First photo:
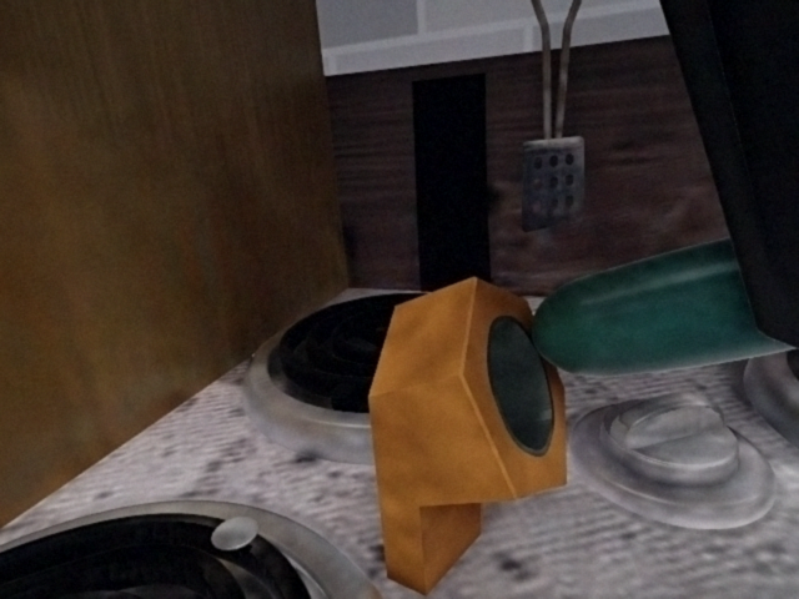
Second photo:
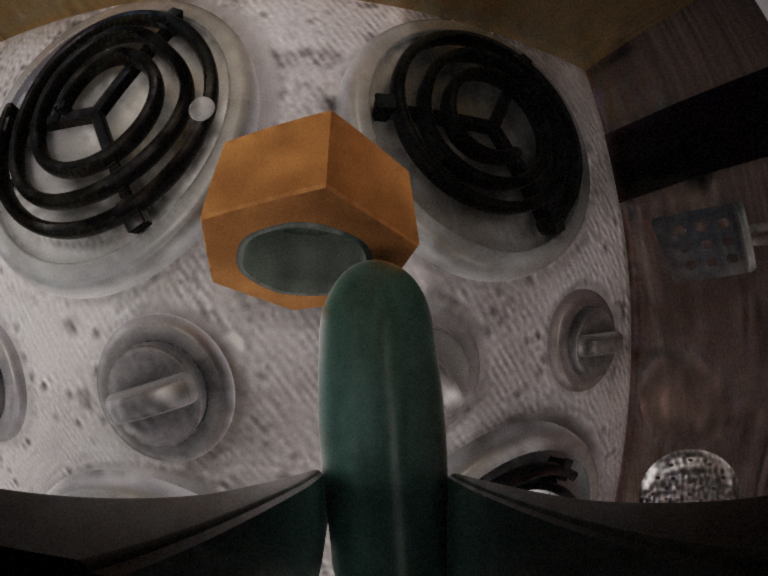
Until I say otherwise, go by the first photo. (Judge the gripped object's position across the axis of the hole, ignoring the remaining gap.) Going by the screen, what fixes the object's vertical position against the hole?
Bring it lower

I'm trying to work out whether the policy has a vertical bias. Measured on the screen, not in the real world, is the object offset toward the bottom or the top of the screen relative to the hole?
Top

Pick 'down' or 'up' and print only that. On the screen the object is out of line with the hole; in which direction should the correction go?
down

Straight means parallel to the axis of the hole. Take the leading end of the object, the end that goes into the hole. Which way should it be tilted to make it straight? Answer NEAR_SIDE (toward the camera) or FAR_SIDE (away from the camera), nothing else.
FAR_SIDE

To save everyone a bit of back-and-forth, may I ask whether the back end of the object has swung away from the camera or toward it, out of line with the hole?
Away

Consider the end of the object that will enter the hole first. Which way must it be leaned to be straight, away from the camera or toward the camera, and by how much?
Away from the camera, 2°

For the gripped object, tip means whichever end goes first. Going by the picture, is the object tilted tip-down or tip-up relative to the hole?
tip-up

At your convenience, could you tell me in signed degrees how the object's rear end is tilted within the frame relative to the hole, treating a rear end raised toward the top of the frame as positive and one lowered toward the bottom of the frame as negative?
-3°

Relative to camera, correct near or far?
Near

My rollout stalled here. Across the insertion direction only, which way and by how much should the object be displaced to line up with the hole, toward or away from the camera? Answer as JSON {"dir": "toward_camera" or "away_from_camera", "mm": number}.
{"dir": "toward_camera", "mm": 12.2}

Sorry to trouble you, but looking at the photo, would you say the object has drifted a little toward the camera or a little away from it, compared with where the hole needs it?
away
